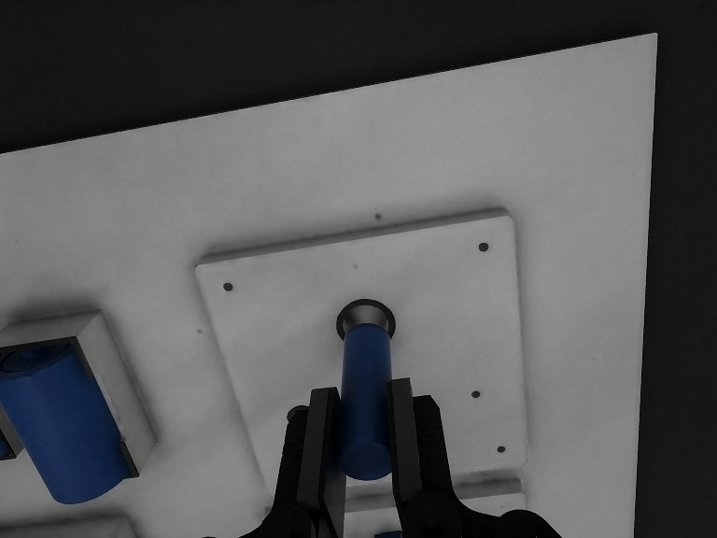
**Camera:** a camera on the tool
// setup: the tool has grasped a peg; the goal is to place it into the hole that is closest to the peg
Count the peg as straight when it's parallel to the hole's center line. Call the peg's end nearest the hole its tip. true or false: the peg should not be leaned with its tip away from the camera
false

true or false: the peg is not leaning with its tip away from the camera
true

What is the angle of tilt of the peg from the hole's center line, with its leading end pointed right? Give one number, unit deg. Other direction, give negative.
0

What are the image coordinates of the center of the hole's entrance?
(365, 325)

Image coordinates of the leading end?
(367, 340)

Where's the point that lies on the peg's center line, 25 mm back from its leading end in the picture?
(366, 393)

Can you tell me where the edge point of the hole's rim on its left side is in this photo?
(342, 325)

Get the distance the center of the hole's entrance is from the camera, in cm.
19.4 cm

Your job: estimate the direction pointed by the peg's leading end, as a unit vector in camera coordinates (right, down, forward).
[0.02, -0.54, 0.84]

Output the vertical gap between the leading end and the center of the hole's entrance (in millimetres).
10.9

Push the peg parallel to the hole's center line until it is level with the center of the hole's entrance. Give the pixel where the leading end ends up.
(367, 324)

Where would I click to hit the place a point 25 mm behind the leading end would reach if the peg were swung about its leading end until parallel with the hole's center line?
(367, 384)
